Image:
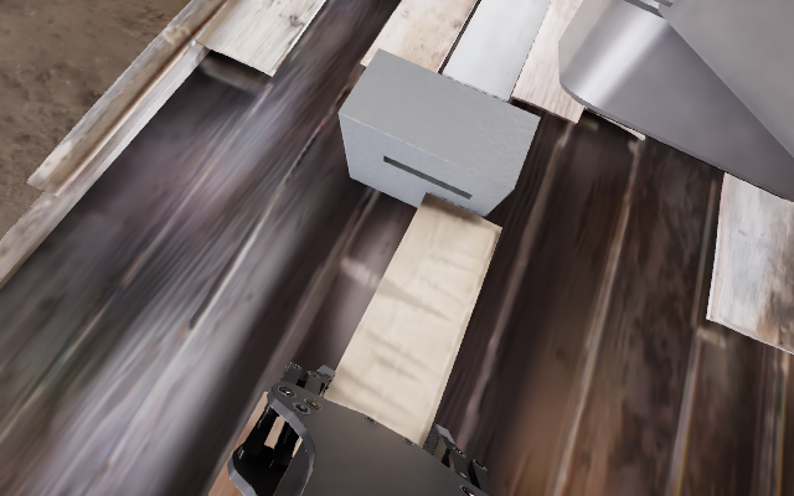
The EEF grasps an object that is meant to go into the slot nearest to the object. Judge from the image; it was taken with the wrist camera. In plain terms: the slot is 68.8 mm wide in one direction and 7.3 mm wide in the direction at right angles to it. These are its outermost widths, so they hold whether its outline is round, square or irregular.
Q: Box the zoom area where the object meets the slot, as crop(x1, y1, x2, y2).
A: crop(210, 30, 660, 480)
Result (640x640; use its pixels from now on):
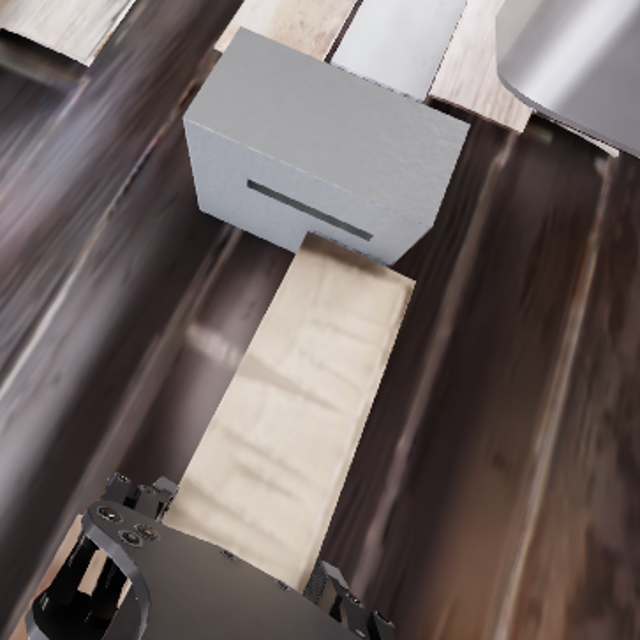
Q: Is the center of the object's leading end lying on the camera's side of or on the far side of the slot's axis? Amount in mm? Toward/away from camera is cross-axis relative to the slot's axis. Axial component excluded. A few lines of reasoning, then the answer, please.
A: Leading end at (360, 256), slot at (309, 210)
Gap along the axis ≈ 2.2 mm
Pushed straight in, it lands at (362, 253)
Its miss has a component of 18.6 px away from the camera
Scale that way ≈ 0.97 px/mm
Offset = 18.6 / 0.97 = 19.2 mm
=> 19.2 mm to the far side
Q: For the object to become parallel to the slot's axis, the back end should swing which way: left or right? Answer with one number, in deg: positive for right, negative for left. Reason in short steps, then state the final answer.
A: Leading end at (360, 256)
50 mm back along its center line: (326, 335)
If it were straight, that would be at (326, 338)
The difference has a component of 1.7 px left
At about 2.01 px/mm, that's 1.7 / 2.01 = 0.8 mm
Its back end leans asin(0.8 / 50) = 1° that way, so its leading end points right
=> 1
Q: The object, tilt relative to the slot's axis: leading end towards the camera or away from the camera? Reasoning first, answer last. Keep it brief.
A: If it were straight, the object would be seen about 62° from end-on
It's seen about 56° from end-on
Its back end leans 62 - 56 = 6° towards the camera, so its leading end points away from the camera
=> away
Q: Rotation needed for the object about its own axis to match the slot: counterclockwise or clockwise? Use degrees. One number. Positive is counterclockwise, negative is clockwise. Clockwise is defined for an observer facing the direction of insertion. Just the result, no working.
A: 0
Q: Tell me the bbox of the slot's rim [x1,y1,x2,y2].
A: [247, 178, 374, 241]
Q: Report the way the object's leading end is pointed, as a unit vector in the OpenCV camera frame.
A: [0.42, -0.83, 0.36]
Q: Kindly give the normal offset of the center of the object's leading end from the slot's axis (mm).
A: 39.5
